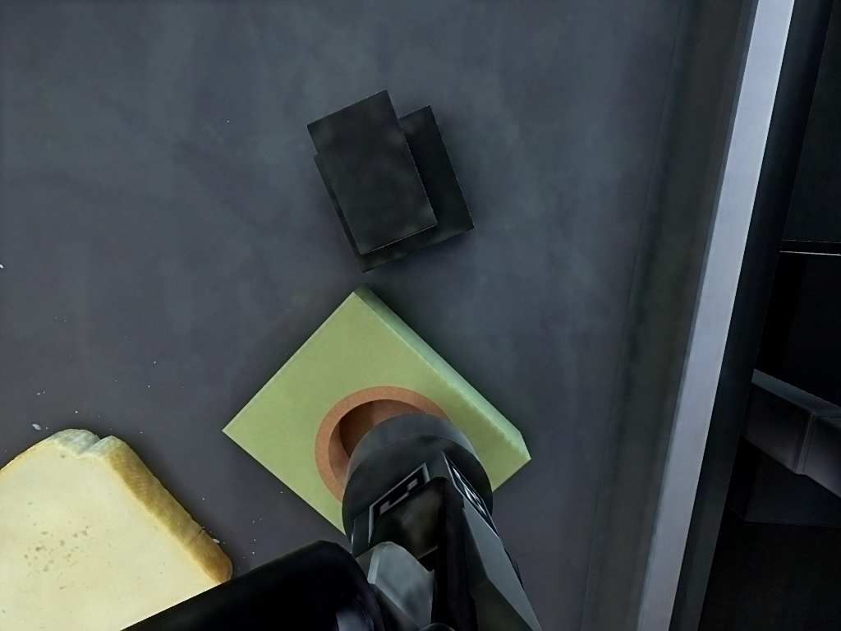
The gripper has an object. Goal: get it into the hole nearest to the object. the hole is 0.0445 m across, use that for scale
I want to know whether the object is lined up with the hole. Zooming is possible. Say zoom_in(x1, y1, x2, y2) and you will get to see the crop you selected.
zoom_in(290, 310, 610, 630)
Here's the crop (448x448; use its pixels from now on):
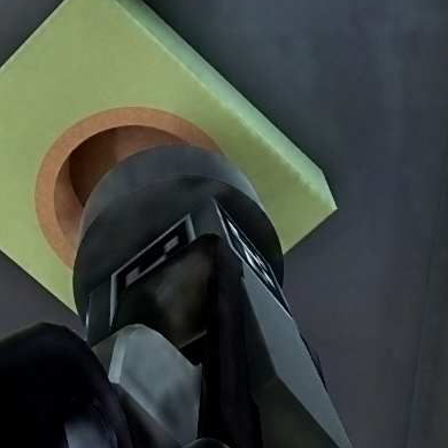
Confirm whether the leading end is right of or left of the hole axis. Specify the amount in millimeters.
9.8 mm right
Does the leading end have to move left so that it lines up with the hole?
Yes
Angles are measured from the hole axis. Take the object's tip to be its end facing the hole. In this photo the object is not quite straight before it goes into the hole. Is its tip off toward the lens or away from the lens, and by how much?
Away from the lens, 7°
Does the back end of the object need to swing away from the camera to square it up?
Yes
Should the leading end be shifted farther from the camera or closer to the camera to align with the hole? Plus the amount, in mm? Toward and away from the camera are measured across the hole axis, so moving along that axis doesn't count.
7.0 mm farther
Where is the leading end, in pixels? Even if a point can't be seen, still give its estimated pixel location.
(172, 232)
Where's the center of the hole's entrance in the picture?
(136, 203)
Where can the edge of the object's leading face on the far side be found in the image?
(160, 319)
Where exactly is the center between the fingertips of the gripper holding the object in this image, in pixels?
(221, 314)
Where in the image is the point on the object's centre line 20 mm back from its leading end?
(181, 282)
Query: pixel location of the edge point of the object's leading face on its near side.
(185, 143)
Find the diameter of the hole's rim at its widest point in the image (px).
167
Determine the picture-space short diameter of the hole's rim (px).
150
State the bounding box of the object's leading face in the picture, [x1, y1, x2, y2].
[79, 143, 261, 319]
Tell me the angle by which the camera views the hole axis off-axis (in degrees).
31
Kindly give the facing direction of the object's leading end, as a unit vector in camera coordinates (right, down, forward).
[-0.11, -0.10, 0.99]
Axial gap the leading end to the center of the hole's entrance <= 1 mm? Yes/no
No
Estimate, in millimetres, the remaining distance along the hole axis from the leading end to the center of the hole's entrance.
21.3 mm
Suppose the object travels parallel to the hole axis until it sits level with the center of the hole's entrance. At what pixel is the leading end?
(176, 185)
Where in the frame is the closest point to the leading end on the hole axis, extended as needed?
(125, 252)
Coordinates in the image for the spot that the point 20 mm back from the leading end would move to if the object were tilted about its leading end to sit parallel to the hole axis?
(166, 292)
